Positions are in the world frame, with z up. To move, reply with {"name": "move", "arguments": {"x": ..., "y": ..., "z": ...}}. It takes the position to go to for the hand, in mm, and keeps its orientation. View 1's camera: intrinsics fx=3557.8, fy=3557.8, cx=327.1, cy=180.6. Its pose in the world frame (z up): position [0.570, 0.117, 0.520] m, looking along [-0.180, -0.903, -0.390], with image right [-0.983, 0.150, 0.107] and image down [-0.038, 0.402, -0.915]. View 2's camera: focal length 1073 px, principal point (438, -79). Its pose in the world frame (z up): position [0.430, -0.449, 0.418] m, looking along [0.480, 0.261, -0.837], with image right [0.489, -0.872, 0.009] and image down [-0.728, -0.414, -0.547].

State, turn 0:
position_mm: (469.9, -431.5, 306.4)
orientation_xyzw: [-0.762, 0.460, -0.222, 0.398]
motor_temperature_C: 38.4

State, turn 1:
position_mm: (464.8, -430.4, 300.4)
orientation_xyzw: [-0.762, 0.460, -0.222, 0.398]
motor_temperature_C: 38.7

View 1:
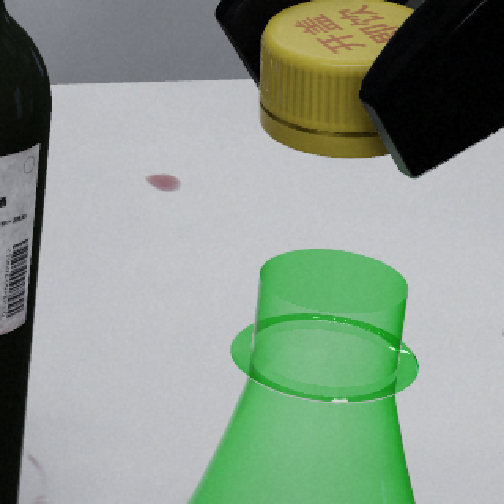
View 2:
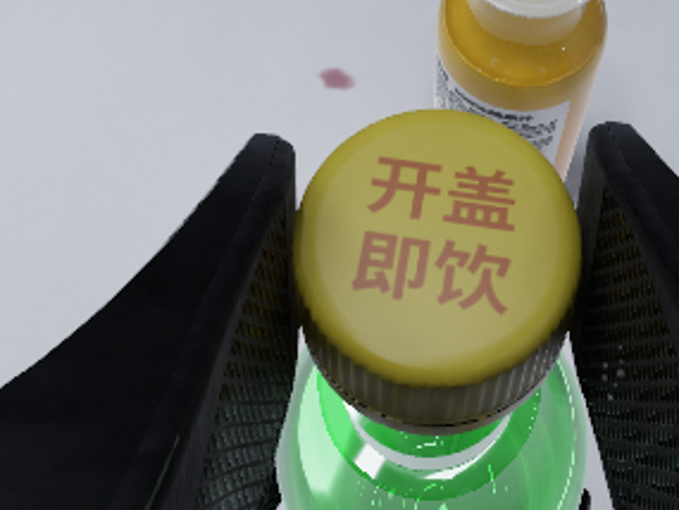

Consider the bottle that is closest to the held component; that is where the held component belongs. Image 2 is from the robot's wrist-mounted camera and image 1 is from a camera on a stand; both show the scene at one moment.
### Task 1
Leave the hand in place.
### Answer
{"name": "move", "arguments": {"x": 464.8, "y": -430.4, "z": 300.4}}

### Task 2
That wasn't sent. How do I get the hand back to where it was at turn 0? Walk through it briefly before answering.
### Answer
Now at (464.8, -430.4, 300.4)
Move by (5.1, -1.1, 6.0)
x: 464.8 + 5.1 = 469.9
y: -430.4 - 1.1 = -431.5
z: 300.4 + 6.0 = 306.4
So: {"name": "move", "arguments": {"x": 469.9, "y": -431.5, "z": 306.4}}
